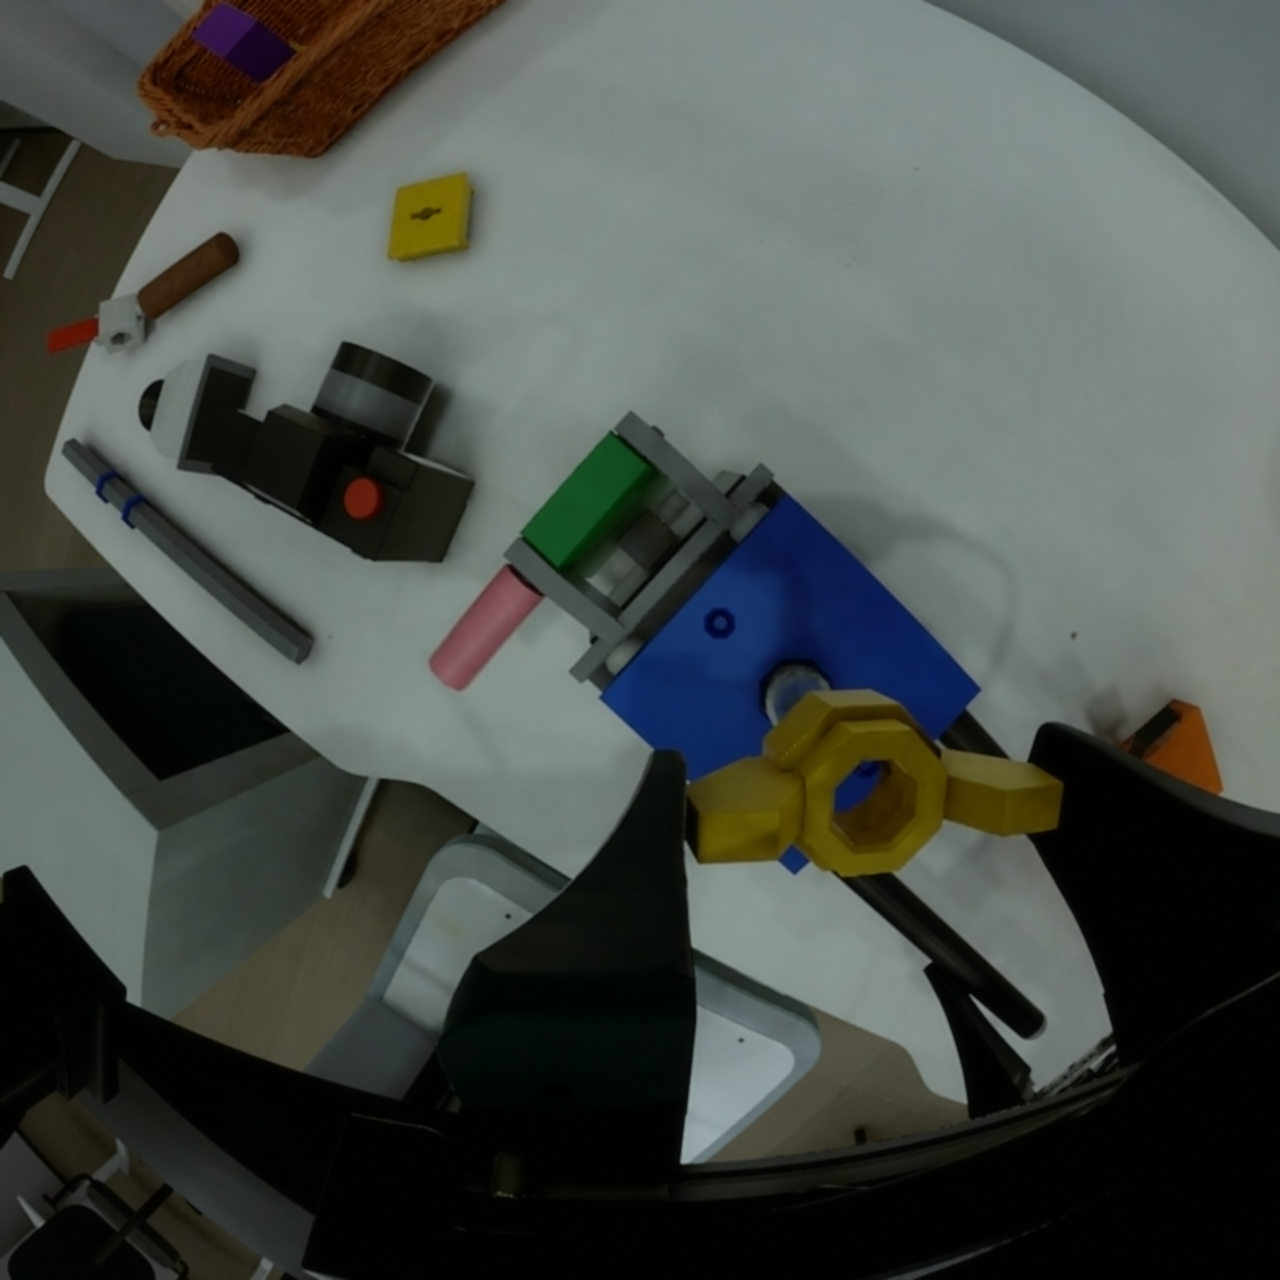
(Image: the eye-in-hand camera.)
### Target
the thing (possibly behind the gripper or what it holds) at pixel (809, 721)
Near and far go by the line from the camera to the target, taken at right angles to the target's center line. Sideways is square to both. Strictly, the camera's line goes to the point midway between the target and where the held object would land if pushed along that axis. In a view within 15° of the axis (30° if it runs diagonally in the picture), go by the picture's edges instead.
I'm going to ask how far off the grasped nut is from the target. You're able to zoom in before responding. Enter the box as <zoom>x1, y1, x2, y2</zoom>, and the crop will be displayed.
<zoom>690, 610, 950, 870</zoom>
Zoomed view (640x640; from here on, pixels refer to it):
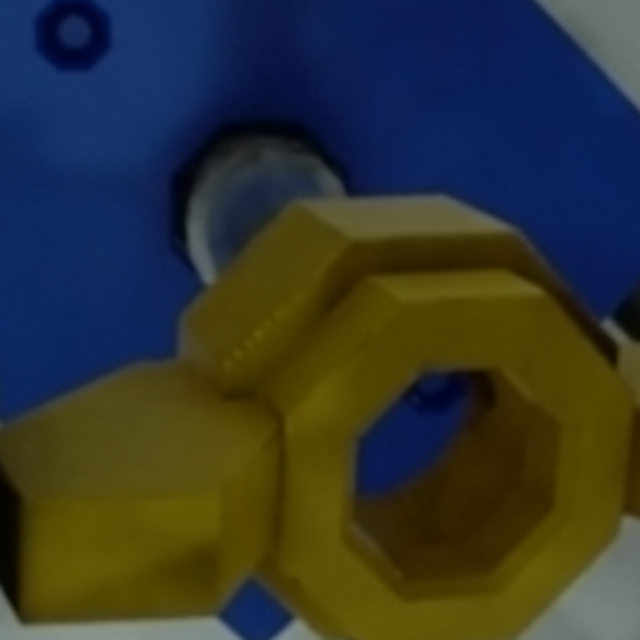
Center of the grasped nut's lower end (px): x=359, y=383
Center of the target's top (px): x=293, y=275
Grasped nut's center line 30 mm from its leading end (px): x=477, y=494
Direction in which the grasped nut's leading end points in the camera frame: [0.00, -0.08, 1.00]
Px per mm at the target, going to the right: 9.5
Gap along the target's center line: 2.6 cm
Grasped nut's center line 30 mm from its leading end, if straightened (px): x=422, y=506
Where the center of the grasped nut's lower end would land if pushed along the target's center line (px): x=322, y=311
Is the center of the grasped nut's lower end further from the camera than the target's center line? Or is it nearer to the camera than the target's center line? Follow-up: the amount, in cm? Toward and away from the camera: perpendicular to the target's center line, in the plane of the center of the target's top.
Further, 0.5 cm
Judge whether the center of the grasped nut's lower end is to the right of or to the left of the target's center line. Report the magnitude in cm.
Right, 0.1 cm
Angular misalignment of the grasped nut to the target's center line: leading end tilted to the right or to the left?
Left
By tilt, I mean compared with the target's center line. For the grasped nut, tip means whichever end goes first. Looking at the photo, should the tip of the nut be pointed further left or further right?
It should be pointed further right.
